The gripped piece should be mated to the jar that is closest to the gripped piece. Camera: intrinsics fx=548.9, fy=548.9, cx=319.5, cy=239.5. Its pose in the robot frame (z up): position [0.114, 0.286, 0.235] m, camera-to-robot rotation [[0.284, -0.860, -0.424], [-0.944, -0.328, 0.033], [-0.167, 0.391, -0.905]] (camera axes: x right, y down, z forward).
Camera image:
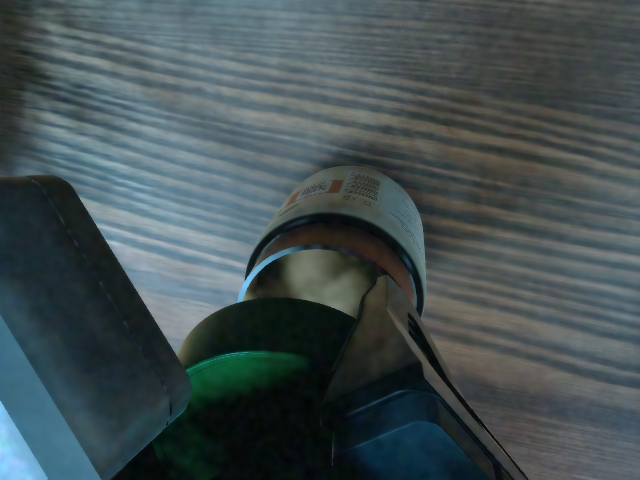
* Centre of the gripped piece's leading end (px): (289, 394)
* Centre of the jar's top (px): (322, 327)
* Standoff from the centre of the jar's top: 28 mm
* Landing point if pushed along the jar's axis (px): (308, 339)
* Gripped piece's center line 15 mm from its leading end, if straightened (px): (277, 431)
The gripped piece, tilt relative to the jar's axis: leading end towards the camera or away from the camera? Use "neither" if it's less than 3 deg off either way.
Towards
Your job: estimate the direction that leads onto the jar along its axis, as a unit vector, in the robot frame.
[0.00, 0.00, -1.00]
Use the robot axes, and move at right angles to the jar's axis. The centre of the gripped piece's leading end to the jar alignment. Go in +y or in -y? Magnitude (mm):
3 mm -y
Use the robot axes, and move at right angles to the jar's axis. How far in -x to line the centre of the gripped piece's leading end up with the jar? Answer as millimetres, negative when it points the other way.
-7
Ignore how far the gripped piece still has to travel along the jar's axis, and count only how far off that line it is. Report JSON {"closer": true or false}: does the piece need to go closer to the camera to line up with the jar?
{"closer": true}
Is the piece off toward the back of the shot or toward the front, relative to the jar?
Toward the back
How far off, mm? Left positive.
3 mm
